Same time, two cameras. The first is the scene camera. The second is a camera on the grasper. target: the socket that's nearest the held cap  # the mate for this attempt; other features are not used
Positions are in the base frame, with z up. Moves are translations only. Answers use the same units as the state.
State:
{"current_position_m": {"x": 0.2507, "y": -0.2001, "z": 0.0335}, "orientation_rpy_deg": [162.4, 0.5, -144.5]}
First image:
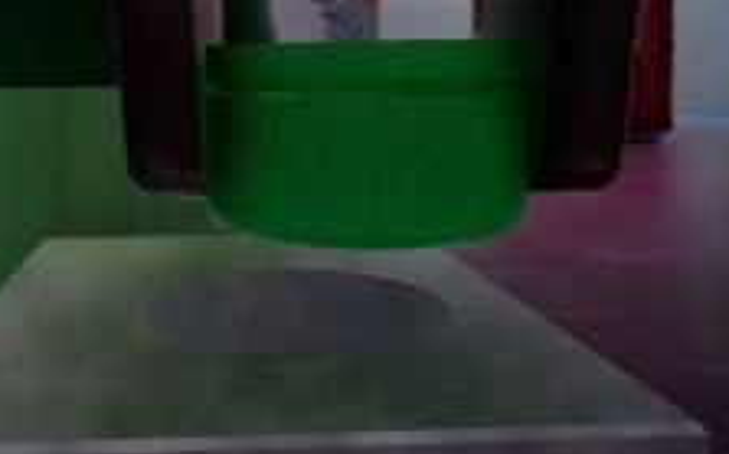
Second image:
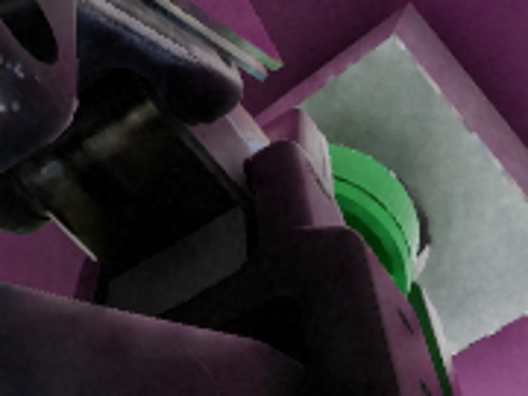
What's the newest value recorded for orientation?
[162.4, 0.5, -144.5]

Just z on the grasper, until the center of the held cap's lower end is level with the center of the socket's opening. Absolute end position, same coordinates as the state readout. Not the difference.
{"x": 0.2507, "y": -0.2001, "z": 0.0244}
